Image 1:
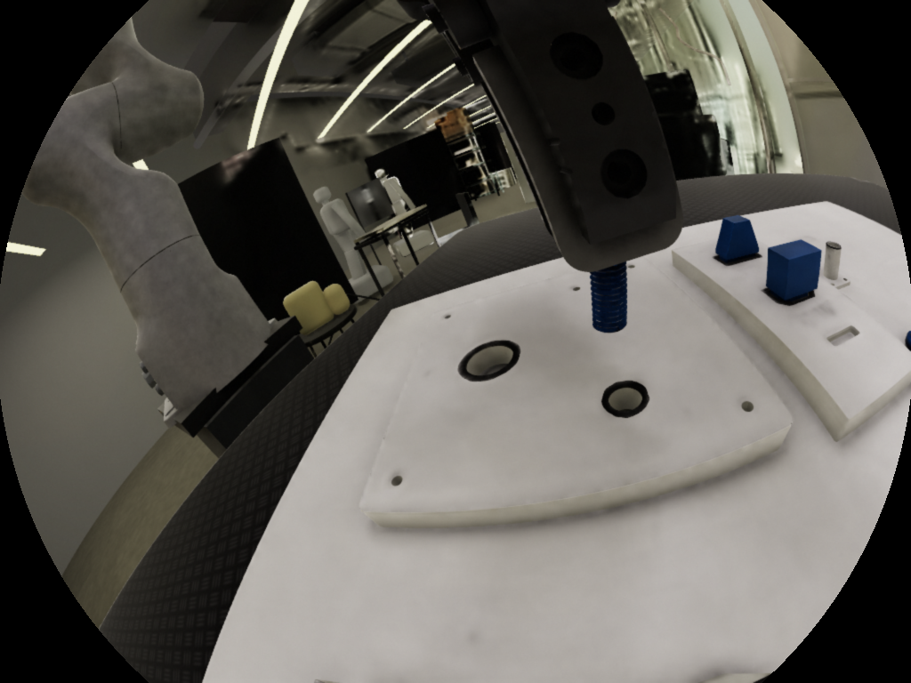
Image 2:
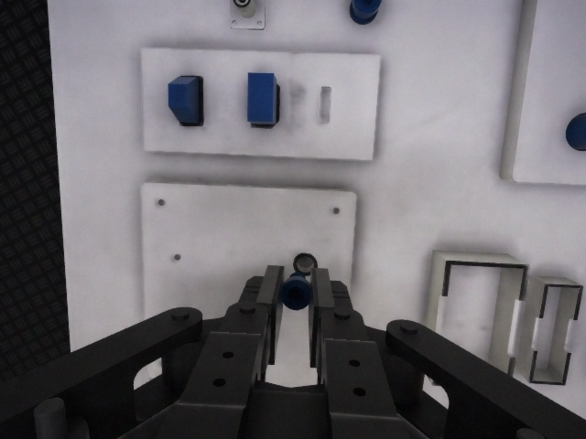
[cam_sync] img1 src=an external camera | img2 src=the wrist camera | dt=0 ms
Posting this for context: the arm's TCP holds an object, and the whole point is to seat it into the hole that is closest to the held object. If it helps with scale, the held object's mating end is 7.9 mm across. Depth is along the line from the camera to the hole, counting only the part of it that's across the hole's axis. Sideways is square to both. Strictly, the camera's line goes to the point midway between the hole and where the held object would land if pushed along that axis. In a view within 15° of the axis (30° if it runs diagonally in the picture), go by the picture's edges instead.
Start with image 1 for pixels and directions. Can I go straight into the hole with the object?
No. Tilt the object's rear end 7° left, pivoting on its leading end. Move the object 2.2 mm right and 2.9 mm toward the camera. Then guide it straight in.
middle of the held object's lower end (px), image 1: (609, 323)
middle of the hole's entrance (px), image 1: (625, 398)
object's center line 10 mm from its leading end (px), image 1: (608, 282)
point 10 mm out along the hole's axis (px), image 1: (623, 367)
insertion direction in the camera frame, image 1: [0.37, 0.81, 0.47]
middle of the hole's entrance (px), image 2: (305, 264)
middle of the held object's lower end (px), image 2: (297, 280)
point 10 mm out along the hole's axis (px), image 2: (304, 270)
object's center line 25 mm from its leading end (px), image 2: (296, 293)
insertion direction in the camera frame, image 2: [0.05, -0.17, 0.98]
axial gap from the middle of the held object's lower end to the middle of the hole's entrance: 20.7 mm
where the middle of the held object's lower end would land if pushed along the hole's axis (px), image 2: (298, 266)
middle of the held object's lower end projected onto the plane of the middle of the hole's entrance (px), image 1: (616, 390)
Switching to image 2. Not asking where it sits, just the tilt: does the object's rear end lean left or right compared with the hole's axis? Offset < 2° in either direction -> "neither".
neither
